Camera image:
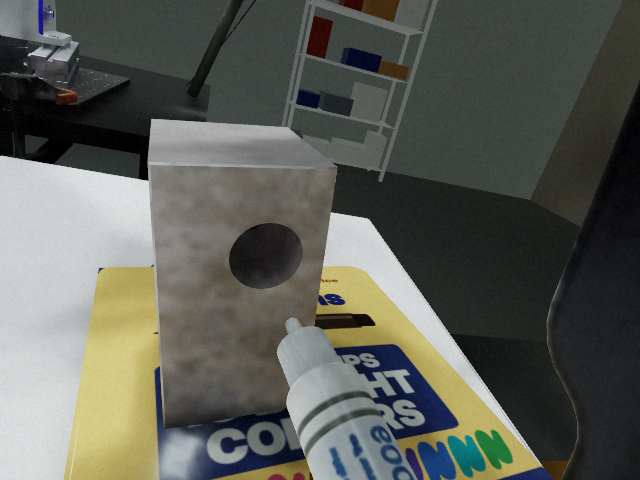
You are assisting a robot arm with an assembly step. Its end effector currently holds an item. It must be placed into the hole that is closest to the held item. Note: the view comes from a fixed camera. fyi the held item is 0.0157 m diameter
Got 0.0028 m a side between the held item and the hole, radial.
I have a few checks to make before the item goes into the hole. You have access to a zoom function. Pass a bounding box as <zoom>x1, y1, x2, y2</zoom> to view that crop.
<zoom>80, 110, 450, 480</zoom>
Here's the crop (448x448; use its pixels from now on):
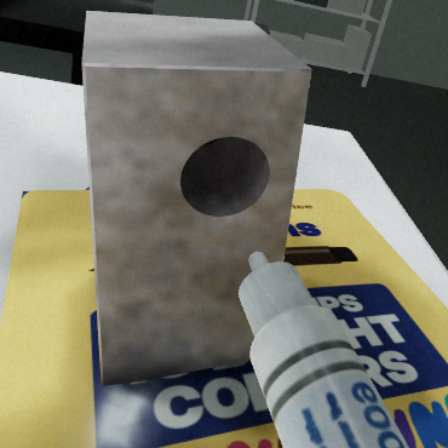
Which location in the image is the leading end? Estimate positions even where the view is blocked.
(254, 254)
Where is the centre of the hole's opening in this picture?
(226, 178)
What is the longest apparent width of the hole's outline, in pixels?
91 px
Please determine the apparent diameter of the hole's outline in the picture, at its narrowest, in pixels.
77 px
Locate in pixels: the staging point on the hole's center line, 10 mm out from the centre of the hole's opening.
(236, 200)
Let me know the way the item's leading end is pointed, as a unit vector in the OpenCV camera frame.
[-0.38, -0.56, 0.73]
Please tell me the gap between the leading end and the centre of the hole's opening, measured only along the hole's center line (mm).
24.7 mm
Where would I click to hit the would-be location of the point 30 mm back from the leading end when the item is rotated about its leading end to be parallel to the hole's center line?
(310, 380)
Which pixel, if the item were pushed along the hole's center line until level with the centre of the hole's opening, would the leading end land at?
(226, 191)
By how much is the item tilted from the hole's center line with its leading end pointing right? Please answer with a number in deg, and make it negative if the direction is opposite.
-1
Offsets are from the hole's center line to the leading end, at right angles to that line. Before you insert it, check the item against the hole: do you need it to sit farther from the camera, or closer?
Closer
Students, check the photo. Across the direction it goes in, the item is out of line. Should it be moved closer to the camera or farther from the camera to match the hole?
Closer
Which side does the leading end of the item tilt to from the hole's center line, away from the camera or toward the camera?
toward
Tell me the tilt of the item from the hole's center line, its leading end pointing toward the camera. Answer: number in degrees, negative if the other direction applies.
+9
